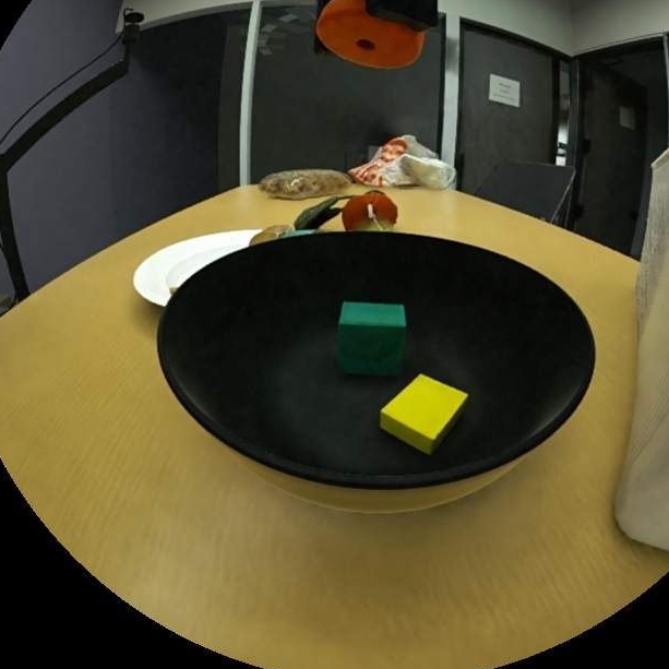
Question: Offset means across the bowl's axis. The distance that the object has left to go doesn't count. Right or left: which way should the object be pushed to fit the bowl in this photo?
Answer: It should be pushed to the right.

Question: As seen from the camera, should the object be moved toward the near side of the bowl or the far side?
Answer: far

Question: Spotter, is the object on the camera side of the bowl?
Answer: Yes

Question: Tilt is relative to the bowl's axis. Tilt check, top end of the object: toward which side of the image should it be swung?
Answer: Left

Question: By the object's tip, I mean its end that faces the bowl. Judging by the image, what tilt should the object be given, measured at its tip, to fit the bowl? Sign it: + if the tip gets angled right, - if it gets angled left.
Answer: 13.2°

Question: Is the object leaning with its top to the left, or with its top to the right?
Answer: Top to the right

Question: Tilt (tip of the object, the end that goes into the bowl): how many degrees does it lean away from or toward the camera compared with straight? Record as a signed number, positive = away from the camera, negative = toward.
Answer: -9.5°
